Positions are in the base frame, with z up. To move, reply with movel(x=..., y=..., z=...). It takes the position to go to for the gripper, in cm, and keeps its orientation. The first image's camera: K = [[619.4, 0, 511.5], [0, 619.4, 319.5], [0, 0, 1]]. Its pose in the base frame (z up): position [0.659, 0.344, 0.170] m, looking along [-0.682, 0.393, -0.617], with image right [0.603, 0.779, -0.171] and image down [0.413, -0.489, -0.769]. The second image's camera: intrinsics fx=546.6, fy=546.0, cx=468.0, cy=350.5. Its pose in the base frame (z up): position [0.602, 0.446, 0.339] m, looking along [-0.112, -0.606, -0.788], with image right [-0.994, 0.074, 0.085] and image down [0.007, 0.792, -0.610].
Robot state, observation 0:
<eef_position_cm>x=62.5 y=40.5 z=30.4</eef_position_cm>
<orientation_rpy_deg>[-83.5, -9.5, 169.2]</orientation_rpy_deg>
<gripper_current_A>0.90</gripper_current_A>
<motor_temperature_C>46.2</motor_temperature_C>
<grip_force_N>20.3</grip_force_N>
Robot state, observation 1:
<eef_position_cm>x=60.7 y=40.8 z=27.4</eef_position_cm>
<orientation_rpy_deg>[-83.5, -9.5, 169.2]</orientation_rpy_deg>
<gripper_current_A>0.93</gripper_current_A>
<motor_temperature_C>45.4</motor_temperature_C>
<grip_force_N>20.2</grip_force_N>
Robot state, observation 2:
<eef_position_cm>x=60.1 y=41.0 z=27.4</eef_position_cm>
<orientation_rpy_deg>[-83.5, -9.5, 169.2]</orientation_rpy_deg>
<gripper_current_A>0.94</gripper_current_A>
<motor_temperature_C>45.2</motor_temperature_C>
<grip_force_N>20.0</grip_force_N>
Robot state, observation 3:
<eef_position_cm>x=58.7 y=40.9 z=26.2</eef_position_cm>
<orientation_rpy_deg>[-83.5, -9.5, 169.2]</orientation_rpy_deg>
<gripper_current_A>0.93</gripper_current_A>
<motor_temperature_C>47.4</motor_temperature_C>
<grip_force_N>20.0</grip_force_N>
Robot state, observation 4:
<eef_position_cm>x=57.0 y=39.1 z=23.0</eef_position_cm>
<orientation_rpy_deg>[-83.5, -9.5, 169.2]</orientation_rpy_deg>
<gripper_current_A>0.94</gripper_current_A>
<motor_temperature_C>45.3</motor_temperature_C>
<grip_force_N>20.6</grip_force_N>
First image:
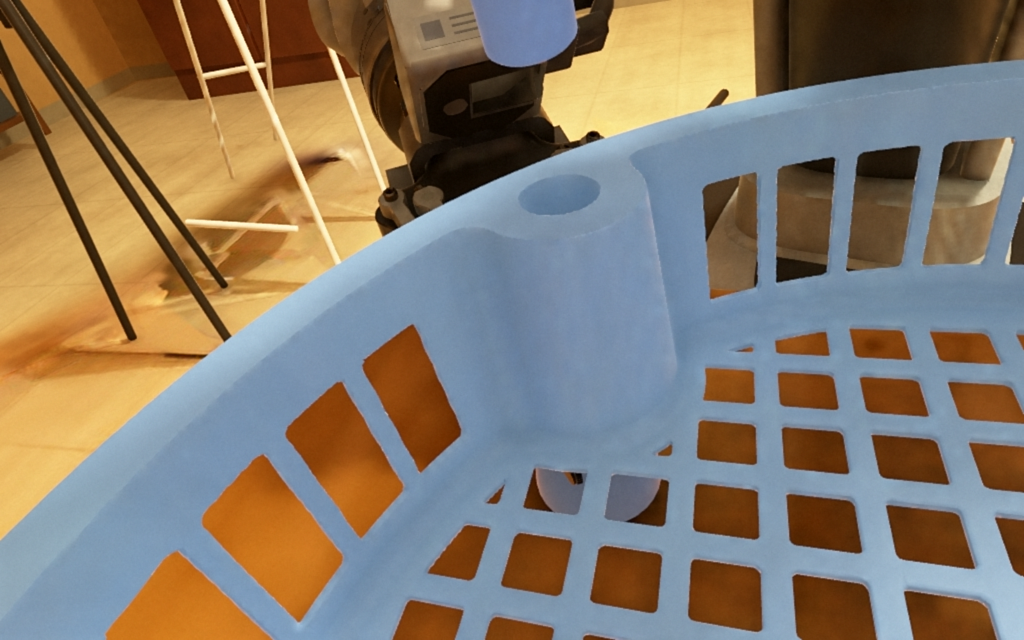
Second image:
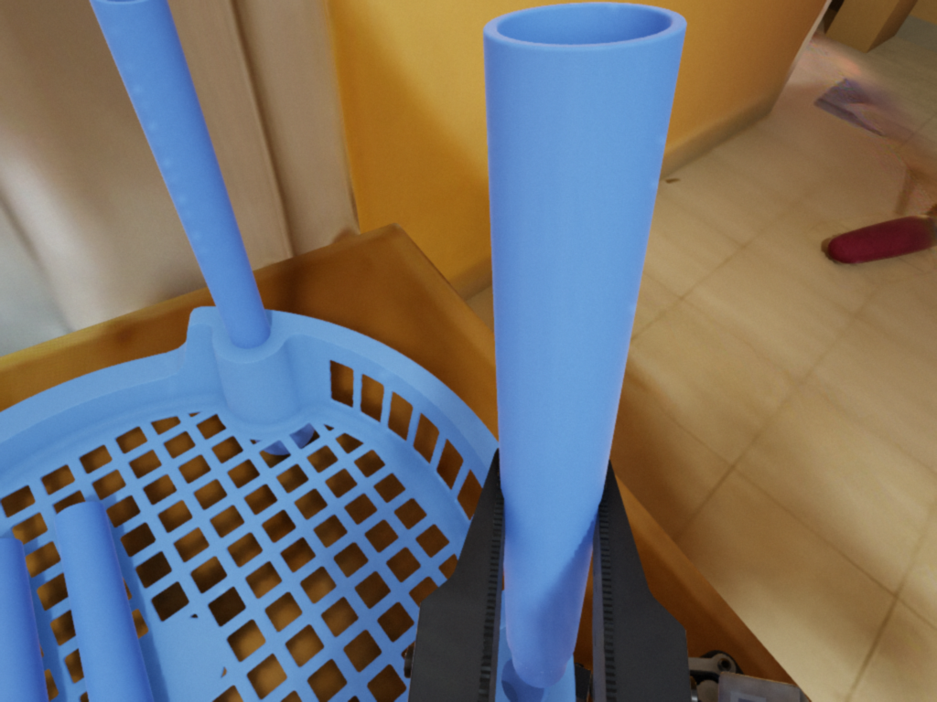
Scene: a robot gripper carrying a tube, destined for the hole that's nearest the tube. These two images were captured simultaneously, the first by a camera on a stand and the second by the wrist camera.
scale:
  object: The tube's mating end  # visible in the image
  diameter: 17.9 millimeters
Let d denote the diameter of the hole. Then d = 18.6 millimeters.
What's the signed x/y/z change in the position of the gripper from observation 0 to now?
x=-5.5 y=-1.4 z=-7.4

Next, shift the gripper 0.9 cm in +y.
movel(x=57.0, y=40.0, z=23.0)
